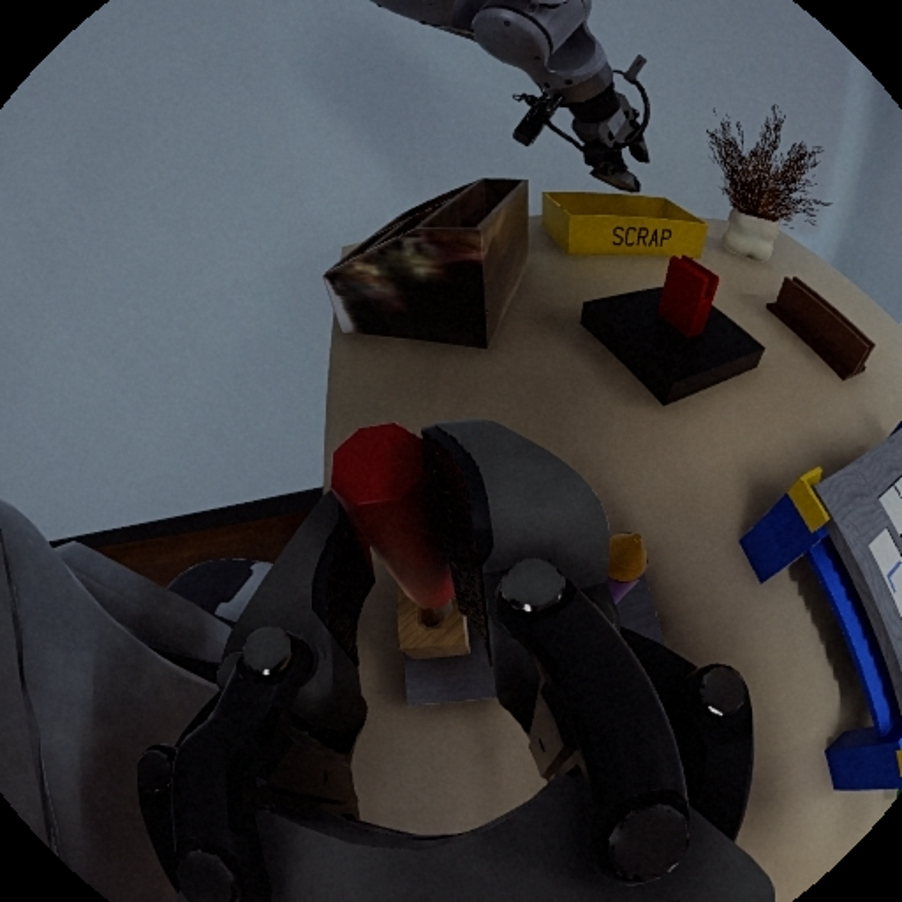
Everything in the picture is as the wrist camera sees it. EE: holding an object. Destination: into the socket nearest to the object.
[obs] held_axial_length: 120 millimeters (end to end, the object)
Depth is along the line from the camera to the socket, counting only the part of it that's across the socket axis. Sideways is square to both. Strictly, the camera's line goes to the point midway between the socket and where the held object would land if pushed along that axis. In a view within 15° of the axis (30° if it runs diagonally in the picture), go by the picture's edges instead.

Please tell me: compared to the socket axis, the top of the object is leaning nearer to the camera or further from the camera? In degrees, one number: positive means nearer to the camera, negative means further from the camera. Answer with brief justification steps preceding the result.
Lower end at (443, 607)
50 mm back along its center line: (428, 576)
If it were straight, that would be at (425, 569)
The difference has a component of 6.9 px nearer to the camera
At about 2.73 px/mm, that's 6.9 / 2.73 = 2.5 mm
Its top leans asin(2.5 / 50) = 3° that way, so its lower end points further from the camera
Answer: 3
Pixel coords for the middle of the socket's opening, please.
(429, 615)
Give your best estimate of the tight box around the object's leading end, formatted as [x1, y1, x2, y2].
[433, 598, 452, 616]
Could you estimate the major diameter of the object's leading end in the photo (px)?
19 px
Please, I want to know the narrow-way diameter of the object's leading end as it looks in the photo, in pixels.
18 px
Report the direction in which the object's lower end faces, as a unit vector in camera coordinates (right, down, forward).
[0.08, 0.58, 0.81]
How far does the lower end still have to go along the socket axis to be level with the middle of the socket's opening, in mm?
Can't tell exactly from this far: about 0 to 15 mm. A closer look would help.
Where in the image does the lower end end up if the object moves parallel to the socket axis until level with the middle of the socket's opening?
(443, 608)
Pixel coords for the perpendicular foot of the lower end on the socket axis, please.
(429, 614)
